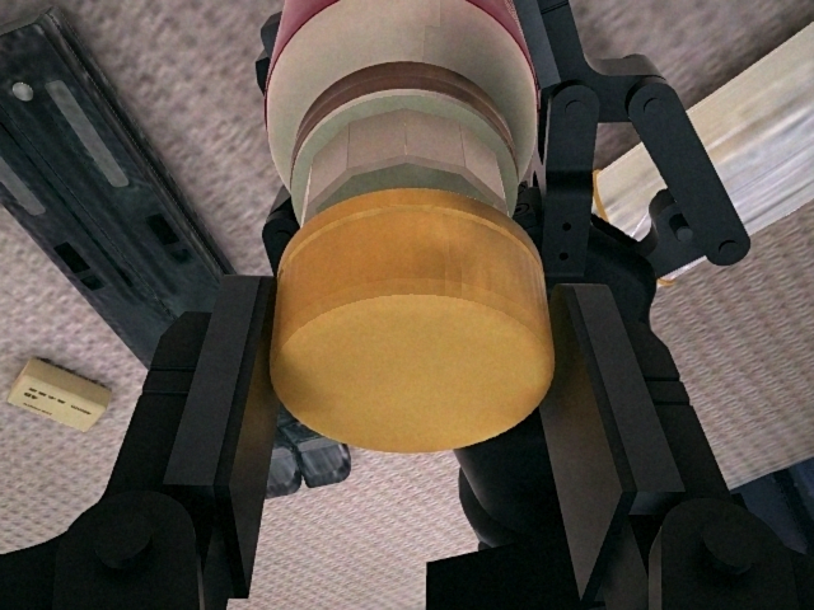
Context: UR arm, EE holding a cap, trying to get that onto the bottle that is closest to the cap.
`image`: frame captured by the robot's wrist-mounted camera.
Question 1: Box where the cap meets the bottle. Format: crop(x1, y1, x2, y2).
crop(150, 80, 570, 500)
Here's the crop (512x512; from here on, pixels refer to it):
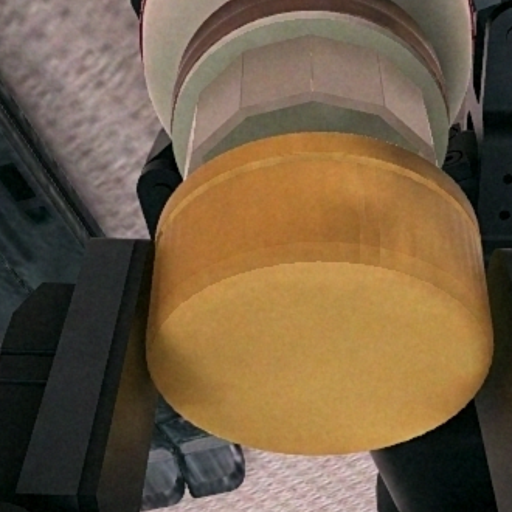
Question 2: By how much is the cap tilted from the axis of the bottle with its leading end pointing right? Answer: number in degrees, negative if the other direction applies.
+1
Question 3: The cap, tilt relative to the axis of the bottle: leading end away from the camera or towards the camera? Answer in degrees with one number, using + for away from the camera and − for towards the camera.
-7
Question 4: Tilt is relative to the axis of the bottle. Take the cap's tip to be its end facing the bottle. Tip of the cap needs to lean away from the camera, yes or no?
Yes
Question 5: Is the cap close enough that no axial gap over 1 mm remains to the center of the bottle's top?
No
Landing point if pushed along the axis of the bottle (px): (316, 214)
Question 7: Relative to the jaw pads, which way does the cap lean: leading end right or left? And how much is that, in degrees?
0°
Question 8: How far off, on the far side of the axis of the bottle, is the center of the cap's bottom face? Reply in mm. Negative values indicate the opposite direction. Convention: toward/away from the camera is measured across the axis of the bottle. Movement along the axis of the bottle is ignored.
+1.6
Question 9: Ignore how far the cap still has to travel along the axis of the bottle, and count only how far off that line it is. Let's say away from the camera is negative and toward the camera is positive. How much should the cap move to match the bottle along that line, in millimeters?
+1.6 mm
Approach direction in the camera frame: [-0.02, -0.68, 0.73]
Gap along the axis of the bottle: 7.7 mm
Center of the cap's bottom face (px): (317, 253)
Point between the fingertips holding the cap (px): (321, 332)
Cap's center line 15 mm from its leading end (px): (319, 352)
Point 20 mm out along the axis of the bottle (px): (316, 314)
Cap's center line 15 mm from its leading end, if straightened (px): (321, 342)
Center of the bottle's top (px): (312, 204)
